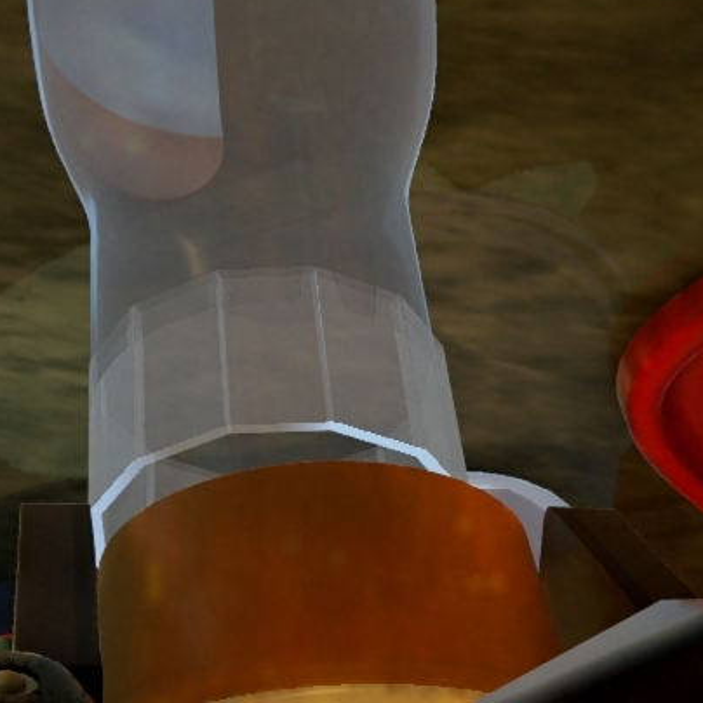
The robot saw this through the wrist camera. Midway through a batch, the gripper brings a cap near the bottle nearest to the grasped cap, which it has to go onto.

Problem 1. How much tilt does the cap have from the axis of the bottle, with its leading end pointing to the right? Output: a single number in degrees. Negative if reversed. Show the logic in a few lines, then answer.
Leading end at (311, 568)
10 mm back along its center line: (321, 659)
If it were straight, that would be at (320, 655)
The difference has a component of 0.9 px to the right
At about 9.95 px/mm, that's 0.9 / 9.95 = 0.1 mm
Its back end leans asin(0.1 / 10) = 1° that way, so its leading end points to the left
=> -1
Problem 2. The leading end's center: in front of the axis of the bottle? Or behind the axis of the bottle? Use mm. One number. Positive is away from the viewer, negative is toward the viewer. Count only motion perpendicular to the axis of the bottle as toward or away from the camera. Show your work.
Leading end at (311, 568), bottle at (279, 532)
Gap along the axis ≈ 3.5 mm
Pushed straight on, it lands at (308, 539)
Its miss has a component of 9.2 px away from the viewer
Scale that way ≈ 5.05 px/mm
Offset = 9.2 / 5.05 = 1.8 mm
=> +1.8
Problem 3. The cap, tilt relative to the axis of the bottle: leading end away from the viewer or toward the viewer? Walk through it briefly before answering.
If it were straight, the cap would be seen about 59° from end-on
It's seen about 64° from end-on
Its back end leans 64 - 59 = 5° away from the viewer, so its leading end points toward the viewer
=> Toward
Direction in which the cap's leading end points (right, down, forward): [-0.01, -0.77, 0.64]
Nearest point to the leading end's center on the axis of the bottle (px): (281, 561)
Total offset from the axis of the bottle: 3.5 mm
